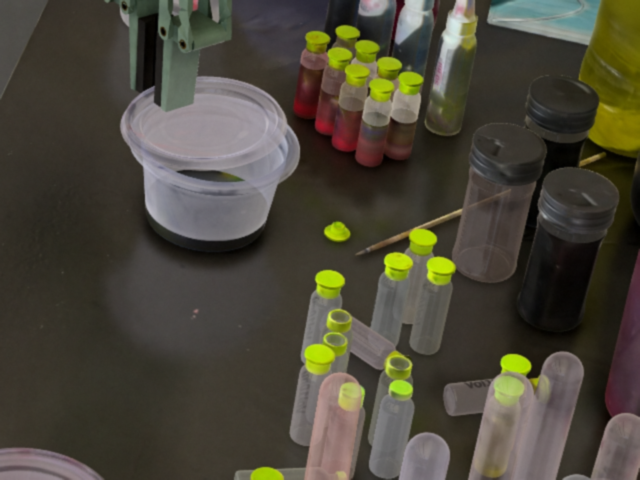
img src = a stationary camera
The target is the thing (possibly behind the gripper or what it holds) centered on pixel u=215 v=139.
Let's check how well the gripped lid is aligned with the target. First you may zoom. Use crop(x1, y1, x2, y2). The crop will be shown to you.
crop(30, 0, 350, 320)
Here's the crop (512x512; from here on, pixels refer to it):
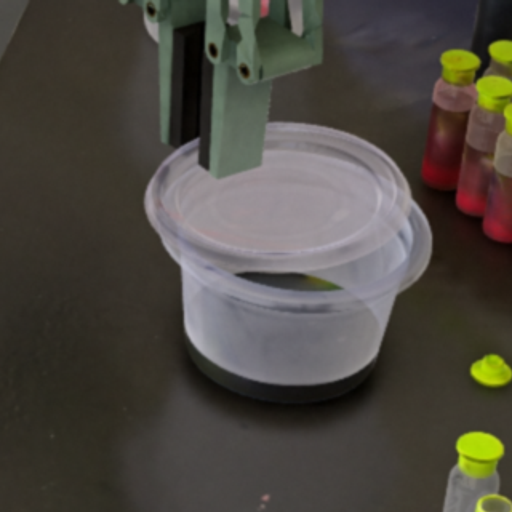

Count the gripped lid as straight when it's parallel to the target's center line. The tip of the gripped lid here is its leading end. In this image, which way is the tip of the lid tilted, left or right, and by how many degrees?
Right, 7 degrees

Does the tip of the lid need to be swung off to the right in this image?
No.

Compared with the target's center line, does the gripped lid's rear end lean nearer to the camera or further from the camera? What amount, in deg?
0°

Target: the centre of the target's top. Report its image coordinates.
(296, 223)

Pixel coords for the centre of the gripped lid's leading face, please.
(278, 201)

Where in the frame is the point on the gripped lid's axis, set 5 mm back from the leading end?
(278, 190)

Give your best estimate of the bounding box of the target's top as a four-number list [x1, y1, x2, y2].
[160, 149, 432, 302]

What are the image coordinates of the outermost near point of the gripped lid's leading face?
(268, 275)

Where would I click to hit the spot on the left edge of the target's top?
(159, 205)

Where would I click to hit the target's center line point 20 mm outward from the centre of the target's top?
(302, 179)

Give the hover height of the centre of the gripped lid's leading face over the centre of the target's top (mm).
8.4 mm

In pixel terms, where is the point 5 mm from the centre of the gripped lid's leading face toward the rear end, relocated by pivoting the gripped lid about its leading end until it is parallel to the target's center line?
(279, 190)

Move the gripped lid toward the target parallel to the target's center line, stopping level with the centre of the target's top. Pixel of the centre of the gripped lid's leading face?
(276, 219)
